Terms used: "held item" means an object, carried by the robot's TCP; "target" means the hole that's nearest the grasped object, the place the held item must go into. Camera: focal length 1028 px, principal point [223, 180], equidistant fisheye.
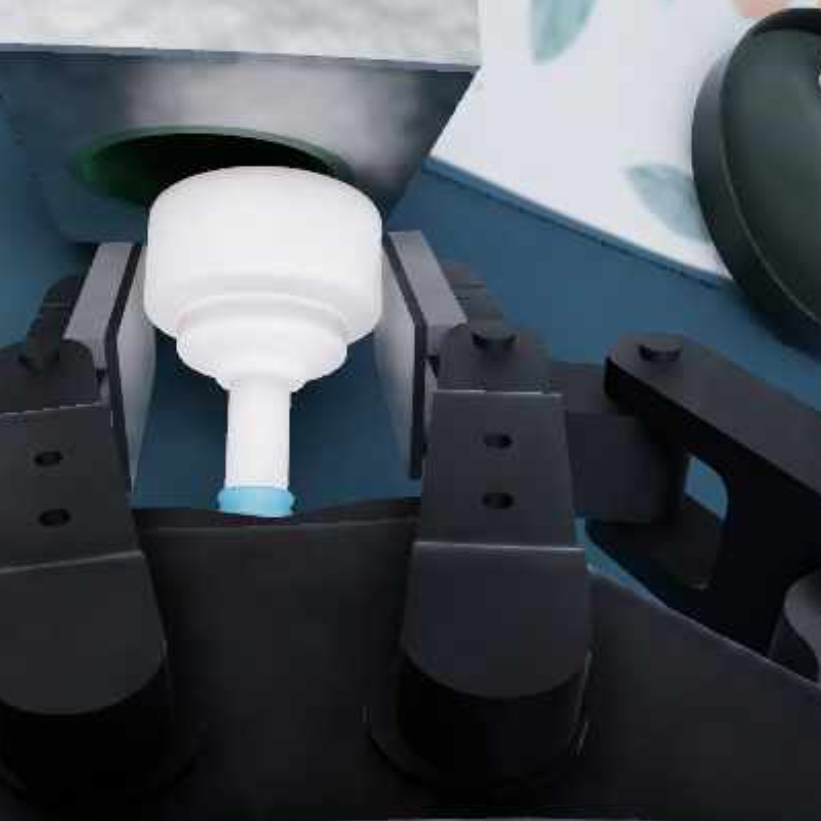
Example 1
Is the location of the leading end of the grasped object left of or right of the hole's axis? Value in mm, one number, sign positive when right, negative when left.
8.5
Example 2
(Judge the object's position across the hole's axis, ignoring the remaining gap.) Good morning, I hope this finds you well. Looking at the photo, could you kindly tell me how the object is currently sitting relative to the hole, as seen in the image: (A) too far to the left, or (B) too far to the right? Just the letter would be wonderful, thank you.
B
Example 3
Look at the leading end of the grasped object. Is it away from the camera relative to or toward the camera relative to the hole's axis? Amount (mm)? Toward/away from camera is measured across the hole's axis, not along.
6.0 mm away
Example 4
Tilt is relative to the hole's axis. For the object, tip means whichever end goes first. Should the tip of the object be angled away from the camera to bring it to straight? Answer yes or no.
no
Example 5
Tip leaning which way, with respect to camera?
Away from the camera.
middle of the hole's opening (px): [210, 179]
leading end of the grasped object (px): [265, 223]
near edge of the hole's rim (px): [208, 133]
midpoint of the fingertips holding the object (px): [263, 311]
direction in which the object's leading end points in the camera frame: [0.04, -0.87, 0.50]
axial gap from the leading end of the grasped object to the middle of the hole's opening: 4.7 mm
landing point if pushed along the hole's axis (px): [265, 194]
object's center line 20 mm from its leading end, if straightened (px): [260, 353]
